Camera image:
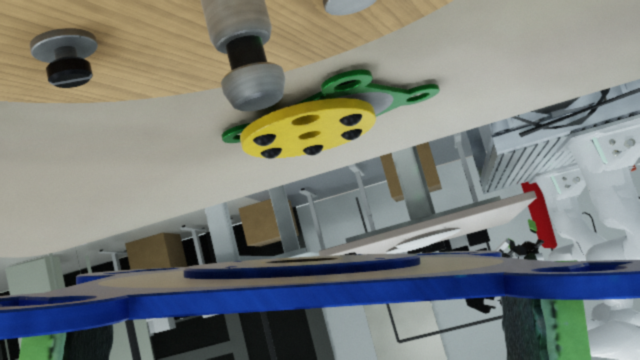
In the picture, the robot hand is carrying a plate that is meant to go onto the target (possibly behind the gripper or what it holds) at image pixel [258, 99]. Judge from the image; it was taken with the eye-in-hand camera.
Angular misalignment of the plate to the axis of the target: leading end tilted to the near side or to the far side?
near side
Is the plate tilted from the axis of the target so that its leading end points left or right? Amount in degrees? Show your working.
Leading end at (302, 259)
10 mm back along its center line: (305, 315)
If it were straight, that would be at (316, 314)
The difference has a component of 11.1 px left
At about 5.62 px/mm, that's 11.1 / 5.62 = 2.0 mm
Its rear end leans asin(2.0 / 10) = 12° that way, so its leading end points right
Final answer: 12° right
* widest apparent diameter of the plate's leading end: 236 px
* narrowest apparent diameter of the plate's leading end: 8 px
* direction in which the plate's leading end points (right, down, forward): [-0.05, -1.00, 0.08]
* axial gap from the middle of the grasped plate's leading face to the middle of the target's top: 31.0 mm
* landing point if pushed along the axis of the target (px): (261, 98)
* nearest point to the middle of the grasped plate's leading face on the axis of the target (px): (299, 259)
